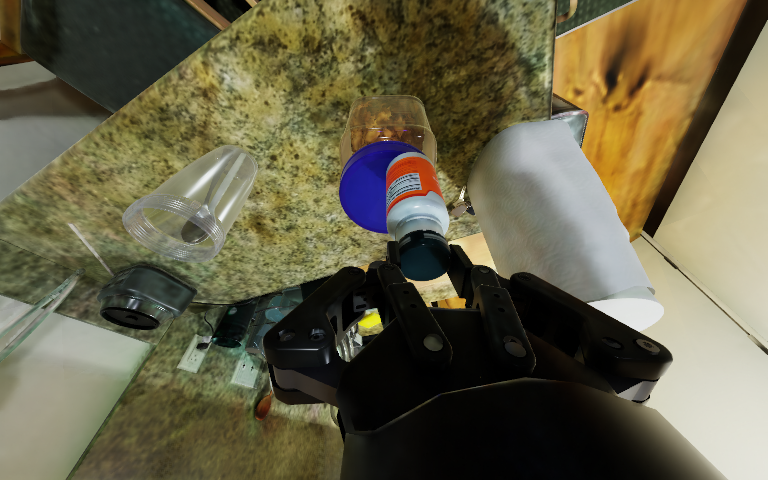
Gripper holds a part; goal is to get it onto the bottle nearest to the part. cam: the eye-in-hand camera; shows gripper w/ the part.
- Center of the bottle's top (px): x=421, y=247
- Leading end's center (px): x=421, y=250
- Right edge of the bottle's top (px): x=446, y=243
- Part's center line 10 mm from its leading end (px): x=423, y=260
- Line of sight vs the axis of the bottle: 48 degrees
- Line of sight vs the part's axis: 45 degrees
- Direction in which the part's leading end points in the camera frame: [0.01, -0.66, 0.75]
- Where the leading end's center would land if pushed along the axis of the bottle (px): x=421, y=247
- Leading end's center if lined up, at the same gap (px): x=421, y=250

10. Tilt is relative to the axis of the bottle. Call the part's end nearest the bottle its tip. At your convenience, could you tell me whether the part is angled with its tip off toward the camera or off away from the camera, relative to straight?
Away

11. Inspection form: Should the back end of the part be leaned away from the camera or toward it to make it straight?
The back end should be leaned 4° away from the camera.

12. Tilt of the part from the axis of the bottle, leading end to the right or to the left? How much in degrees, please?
0 degrees
